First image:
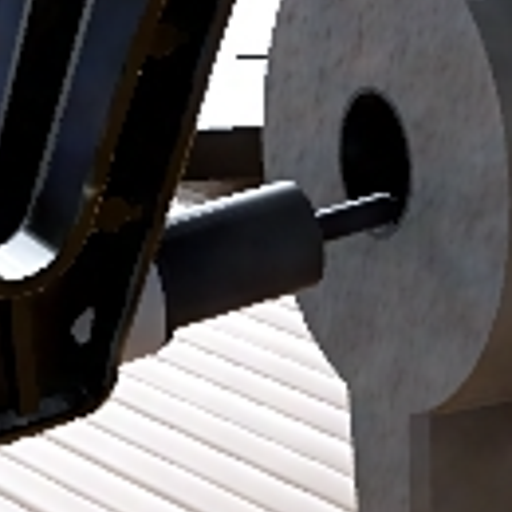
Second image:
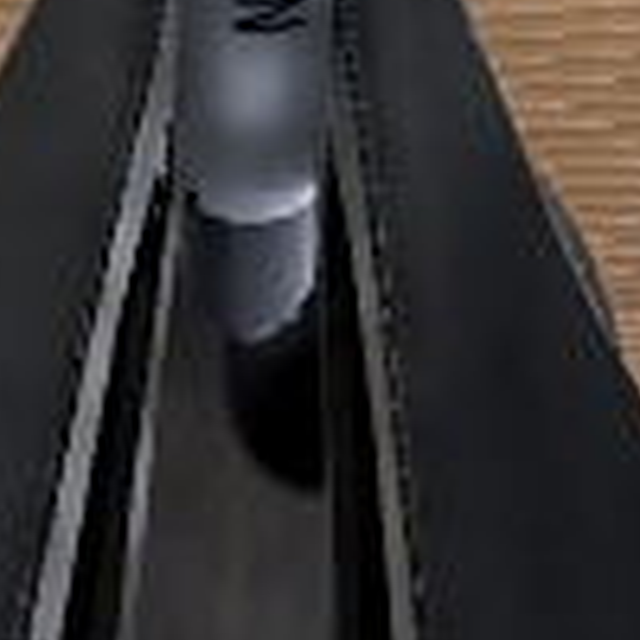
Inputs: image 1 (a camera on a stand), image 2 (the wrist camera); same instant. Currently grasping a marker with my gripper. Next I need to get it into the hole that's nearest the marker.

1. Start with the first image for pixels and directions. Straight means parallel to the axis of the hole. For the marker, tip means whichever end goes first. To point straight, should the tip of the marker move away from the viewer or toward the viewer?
away

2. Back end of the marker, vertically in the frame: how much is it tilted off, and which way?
8°, down

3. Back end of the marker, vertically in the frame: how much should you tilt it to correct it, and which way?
8°, up

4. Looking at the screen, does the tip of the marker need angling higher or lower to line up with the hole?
Lower

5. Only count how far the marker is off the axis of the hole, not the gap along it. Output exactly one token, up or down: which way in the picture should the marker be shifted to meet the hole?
up

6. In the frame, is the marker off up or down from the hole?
down

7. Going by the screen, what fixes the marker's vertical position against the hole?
Bring it higher

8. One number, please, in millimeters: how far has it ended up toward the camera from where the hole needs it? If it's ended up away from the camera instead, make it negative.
+4.1 mm
